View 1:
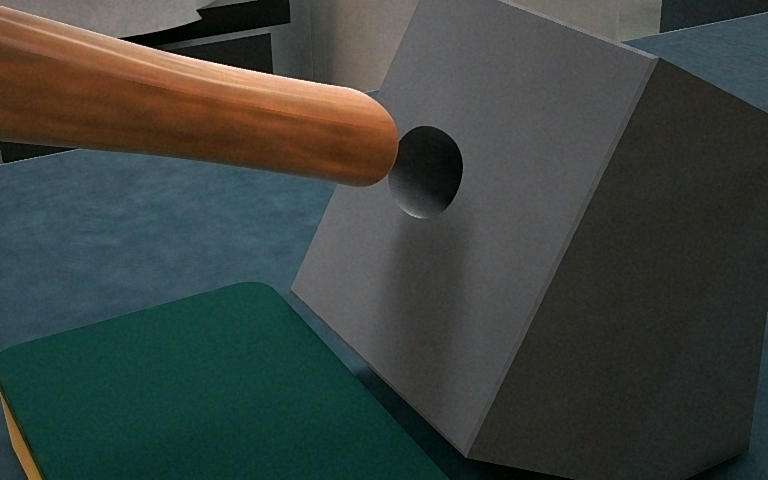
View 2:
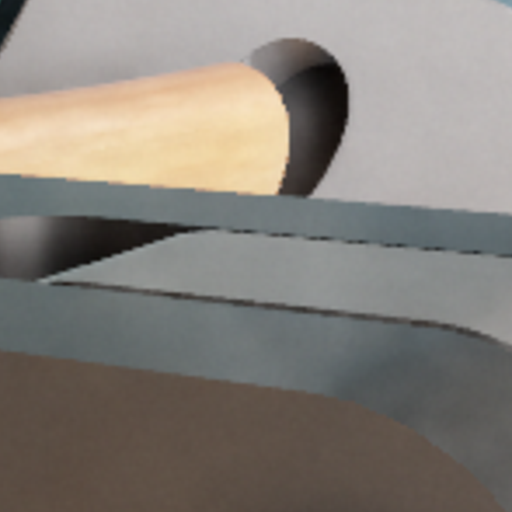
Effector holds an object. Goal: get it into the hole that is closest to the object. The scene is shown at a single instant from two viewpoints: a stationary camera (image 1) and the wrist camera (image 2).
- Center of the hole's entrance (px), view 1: (423,171)
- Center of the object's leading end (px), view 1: (355,137)
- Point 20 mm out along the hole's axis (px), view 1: (357,146)
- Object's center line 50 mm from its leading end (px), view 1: (179,107)
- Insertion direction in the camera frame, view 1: [0.77, 0.25, 0.58]
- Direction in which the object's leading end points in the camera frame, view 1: [0.64, 0.05, 0.76]
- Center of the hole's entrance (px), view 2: (271,130)
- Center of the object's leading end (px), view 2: (221,159)
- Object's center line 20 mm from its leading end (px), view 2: (149,176)
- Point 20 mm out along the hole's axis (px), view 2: (237,114)
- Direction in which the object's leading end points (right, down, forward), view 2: [0.51, 0.04, 0.86]
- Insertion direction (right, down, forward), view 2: [0.32, 0.26, 0.91]
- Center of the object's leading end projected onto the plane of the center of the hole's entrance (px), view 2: (265,176)
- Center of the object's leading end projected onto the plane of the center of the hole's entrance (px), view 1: (442,170)
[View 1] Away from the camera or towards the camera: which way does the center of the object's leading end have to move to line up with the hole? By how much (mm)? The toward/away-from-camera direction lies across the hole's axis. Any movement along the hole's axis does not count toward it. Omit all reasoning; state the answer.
Away, 6.7 mm
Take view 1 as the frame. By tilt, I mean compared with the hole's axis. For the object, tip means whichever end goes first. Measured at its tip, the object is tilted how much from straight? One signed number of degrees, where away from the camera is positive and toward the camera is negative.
+15°
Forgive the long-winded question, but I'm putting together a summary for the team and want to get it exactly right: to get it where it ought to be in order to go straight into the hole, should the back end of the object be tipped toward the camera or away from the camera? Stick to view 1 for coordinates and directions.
Away
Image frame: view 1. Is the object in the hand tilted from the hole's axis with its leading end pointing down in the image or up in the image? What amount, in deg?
Up, 7 degrees
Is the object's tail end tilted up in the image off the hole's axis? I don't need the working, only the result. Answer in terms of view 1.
No
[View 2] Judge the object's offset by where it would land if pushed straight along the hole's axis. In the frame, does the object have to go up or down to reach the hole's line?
It has to go up in the frame.
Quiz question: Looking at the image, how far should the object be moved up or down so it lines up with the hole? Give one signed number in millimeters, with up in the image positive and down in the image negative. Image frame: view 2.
+6.9 mm
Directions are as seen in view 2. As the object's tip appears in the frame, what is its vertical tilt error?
Tip tilted up
